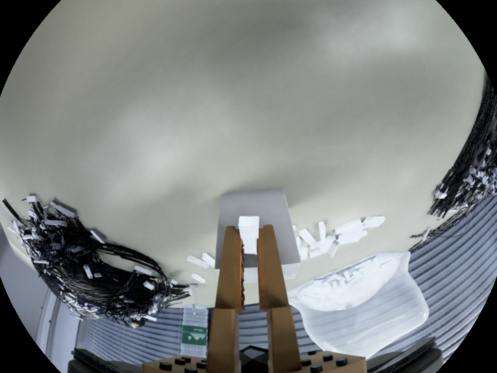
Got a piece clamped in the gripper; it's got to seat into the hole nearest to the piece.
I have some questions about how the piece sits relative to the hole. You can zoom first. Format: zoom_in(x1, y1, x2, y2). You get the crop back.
zoom_in(190, 190, 290, 290)
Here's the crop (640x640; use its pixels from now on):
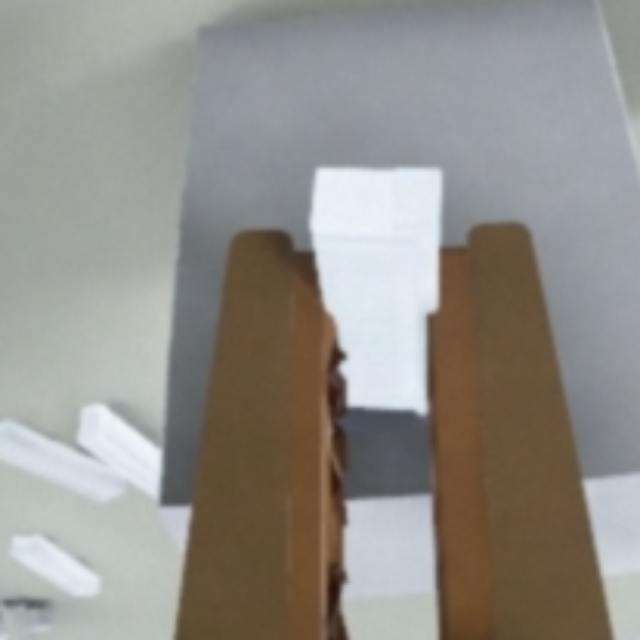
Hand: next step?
Tilt the piece's back end 8 degrees farther from the camera, pivoting on its leading end. Twist it 7 degrees counterclockwise, as seen from its back end. Move the piece 2 mm left and 3 mm farther from the camera. Then push it straight in.
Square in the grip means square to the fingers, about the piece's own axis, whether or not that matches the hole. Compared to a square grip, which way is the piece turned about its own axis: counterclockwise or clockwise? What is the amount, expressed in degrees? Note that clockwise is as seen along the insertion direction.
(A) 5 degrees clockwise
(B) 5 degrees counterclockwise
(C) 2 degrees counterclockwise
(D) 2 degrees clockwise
A
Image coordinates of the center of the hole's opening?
(368, 397)
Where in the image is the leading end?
(388, 386)
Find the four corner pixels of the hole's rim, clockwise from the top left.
(312, 366), (421, 359), (426, 427), (313, 435)
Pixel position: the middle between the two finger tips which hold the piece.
(383, 286)
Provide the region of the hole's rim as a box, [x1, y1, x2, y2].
[312, 359, 426, 435]
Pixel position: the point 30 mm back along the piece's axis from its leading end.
(376, 209)
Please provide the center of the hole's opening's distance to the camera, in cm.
10.5 cm
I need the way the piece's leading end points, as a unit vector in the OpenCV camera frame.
[0.03, 0.65, 0.76]
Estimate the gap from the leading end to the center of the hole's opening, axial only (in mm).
8 mm
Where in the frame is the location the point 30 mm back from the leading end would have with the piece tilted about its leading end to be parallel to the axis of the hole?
(359, 153)
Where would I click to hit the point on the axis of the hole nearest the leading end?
(361, 354)
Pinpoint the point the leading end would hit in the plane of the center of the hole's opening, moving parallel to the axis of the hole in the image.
(393, 427)
